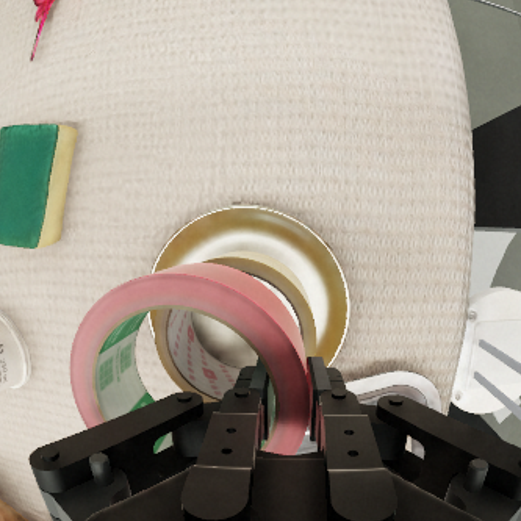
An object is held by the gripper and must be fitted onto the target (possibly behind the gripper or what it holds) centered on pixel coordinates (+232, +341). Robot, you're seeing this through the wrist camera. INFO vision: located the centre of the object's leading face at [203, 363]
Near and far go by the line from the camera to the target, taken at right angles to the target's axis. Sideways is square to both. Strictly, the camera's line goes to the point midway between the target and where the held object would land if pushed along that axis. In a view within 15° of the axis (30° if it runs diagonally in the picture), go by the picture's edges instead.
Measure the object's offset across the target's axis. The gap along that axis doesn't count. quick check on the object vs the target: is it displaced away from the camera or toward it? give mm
away from the camera, 10.8 mm
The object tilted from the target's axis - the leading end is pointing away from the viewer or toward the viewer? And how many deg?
away, 1°
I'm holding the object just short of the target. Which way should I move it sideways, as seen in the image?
Right.
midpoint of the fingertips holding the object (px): [290, 382]
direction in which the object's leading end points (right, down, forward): [0.03, -0.10, 0.99]
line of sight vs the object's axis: 25°
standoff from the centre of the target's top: 19.3 mm
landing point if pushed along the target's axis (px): [212, 350]
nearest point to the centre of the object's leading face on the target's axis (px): [226, 353]
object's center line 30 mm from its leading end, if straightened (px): [187, 388]
